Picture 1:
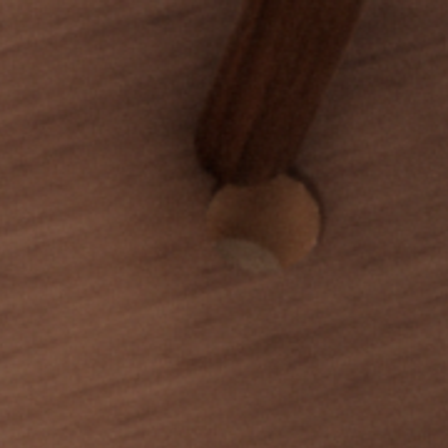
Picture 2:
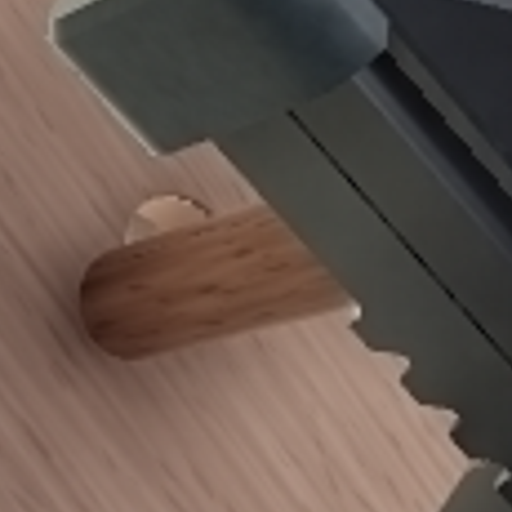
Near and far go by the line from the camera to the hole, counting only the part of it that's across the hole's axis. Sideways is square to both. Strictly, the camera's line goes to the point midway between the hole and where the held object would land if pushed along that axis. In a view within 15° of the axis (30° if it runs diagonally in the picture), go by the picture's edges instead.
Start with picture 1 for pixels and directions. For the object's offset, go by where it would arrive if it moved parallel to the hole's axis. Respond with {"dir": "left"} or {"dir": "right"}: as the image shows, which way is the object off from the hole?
{"dir": "left"}

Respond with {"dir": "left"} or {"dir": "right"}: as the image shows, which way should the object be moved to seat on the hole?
{"dir": "right"}

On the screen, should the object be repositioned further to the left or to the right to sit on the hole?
It should be repositioned further to the right.

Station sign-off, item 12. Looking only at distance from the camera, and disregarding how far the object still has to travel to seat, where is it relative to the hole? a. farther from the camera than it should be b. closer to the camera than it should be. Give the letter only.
a

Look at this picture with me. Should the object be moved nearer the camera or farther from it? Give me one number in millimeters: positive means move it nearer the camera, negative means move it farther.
+7.1 mm
